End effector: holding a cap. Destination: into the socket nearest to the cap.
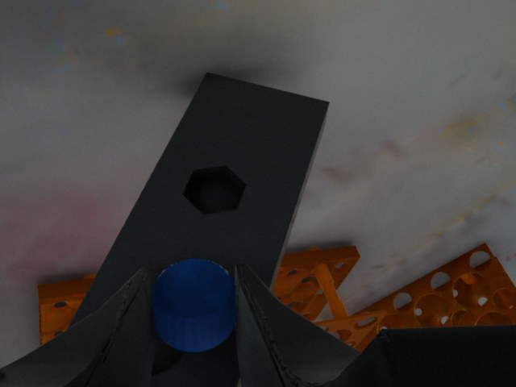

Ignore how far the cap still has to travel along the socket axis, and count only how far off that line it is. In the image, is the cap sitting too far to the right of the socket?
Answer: Yes

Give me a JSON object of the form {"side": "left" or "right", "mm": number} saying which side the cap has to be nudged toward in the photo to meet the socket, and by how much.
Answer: {"side": "left", "mm": 13.7}

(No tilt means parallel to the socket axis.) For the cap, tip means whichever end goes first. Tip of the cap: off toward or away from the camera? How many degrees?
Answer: Toward, 11°

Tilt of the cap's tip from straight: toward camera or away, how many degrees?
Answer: Toward, 11°

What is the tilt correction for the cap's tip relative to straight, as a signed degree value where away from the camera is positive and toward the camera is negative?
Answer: +11°

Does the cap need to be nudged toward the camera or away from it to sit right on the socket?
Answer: Away from it

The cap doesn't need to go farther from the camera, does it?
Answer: Yes, it does.

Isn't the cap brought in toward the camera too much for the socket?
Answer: Yes
